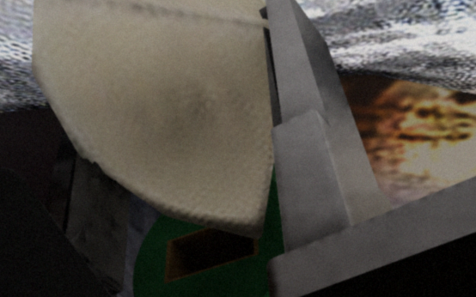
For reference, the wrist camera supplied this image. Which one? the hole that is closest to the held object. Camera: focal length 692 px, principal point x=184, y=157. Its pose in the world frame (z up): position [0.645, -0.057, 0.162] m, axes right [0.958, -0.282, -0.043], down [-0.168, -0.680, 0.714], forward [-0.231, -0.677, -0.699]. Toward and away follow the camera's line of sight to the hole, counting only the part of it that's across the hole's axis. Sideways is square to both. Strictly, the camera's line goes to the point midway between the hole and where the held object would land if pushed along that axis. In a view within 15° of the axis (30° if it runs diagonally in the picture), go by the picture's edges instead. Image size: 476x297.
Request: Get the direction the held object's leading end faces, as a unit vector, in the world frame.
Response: [0.26, -0.97, -0.01]
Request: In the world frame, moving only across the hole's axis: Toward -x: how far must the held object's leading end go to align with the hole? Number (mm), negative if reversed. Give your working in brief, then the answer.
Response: Move to the right ≈ -12.3 mm, along [0.83, 0.22, -0.52]
Move further from the camera ≈ 7.7 mm, along [-0.50, -0.13, -0.85]
x: -12.3 × 0.83 + 7.7 × -0.5 = -14.1 mm
Answer: 14.1
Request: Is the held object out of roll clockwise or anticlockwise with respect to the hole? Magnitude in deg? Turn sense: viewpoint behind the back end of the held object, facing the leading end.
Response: anticlockwise, 12°
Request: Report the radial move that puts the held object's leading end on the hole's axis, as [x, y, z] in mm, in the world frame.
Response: [-14.0, -3.8, -0.2]
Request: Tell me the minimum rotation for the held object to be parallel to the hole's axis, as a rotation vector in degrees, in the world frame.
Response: [0, 0, 0]
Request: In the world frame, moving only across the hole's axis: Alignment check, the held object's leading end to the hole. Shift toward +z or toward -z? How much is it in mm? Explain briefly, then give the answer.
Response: Move to the right ≈ -12.3 mm, along [0.83, 0.22, -0.52]
Move further from the camera ≈ 7.7 mm, along [-0.50, -0.13, -0.85]
z: -12.3 × -0.52 + 7.7 × -0.85 = -0.1 mm
Answer: -z, 0.1 mm
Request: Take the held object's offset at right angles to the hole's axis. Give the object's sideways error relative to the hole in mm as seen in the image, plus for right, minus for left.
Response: +12.3 mm
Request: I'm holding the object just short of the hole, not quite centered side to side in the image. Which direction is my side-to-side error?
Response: Rightward.
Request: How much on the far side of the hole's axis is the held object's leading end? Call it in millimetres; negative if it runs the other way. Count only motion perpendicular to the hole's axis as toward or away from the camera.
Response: -7.7
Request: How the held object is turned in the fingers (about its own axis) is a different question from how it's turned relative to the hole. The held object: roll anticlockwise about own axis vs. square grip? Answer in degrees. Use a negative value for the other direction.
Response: 11
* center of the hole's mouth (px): x=210, y=247
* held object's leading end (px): x=254, y=221
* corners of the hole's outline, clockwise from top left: x=170, y=241, x=252, y=213, x=254, y=253, x=168, y=280
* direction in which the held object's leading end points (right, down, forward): [0.52, 0.61, 0.60]
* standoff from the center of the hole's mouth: 4.0 mm
